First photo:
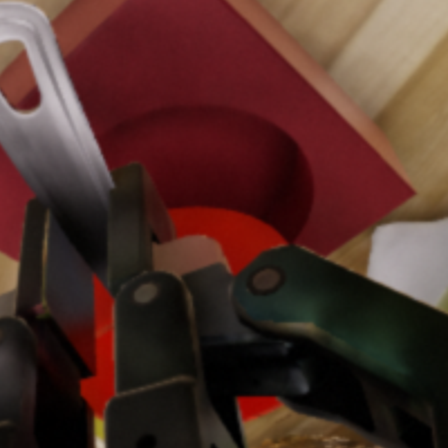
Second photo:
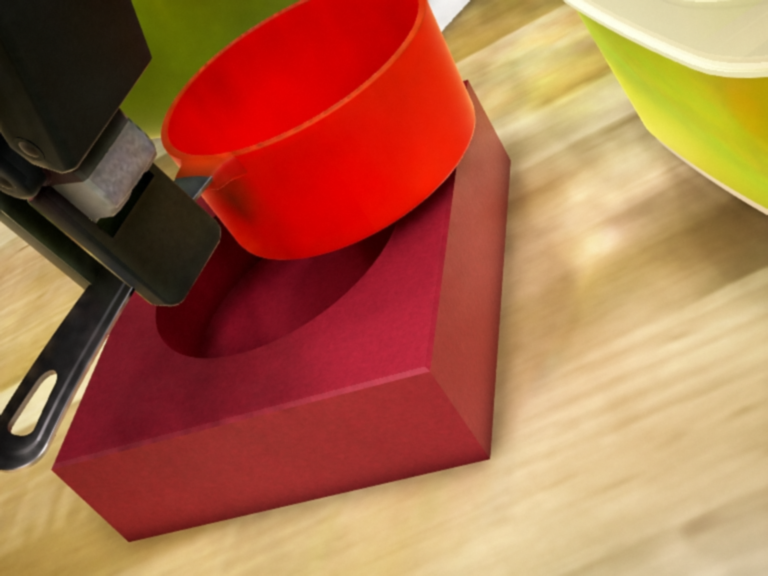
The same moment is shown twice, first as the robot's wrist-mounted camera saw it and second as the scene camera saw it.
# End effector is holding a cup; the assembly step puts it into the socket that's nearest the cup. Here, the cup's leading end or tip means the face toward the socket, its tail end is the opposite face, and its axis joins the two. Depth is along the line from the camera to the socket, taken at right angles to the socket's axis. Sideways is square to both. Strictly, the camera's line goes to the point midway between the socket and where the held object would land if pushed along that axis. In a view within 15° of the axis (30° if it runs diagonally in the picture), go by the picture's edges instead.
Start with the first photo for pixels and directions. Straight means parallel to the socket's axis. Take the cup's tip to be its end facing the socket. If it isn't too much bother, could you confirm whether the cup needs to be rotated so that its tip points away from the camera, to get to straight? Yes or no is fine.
Yes
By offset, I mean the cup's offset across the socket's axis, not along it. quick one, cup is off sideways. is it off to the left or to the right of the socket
to the left
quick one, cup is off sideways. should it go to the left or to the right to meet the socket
to the right
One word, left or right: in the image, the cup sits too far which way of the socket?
left
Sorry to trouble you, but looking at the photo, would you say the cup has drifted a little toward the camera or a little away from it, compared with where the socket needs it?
away
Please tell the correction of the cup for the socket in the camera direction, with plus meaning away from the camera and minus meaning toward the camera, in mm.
-29 mm
